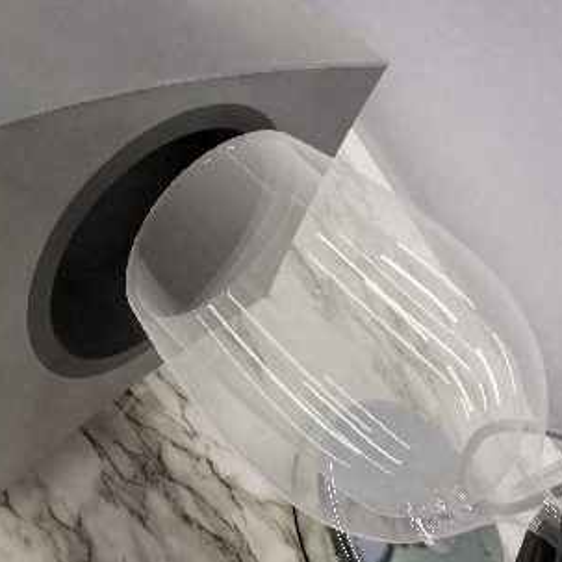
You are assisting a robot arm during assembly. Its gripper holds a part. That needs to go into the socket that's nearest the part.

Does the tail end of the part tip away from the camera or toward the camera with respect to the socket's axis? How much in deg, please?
toward, 3°
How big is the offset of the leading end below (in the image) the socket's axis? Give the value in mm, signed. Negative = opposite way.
-13.2
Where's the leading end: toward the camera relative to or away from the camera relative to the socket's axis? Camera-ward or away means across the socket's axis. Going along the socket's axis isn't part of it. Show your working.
Leading end at [219, 230], socket at [164, 250]
Gap along the axis ≈ 7.0 mm
Pushed straight in, it lands at [203, 215]
Its miss has a component of 4.8 px away from the camera
Scale that way ≈ 1.88 px/mm
Offset = 4.8 / 1.88 = 2.6 mm
=> away
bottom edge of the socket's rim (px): [80, 358]
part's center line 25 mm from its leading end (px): [284, 291]
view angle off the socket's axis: 60°
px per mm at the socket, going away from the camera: 1.9
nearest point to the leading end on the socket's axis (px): [180, 267]
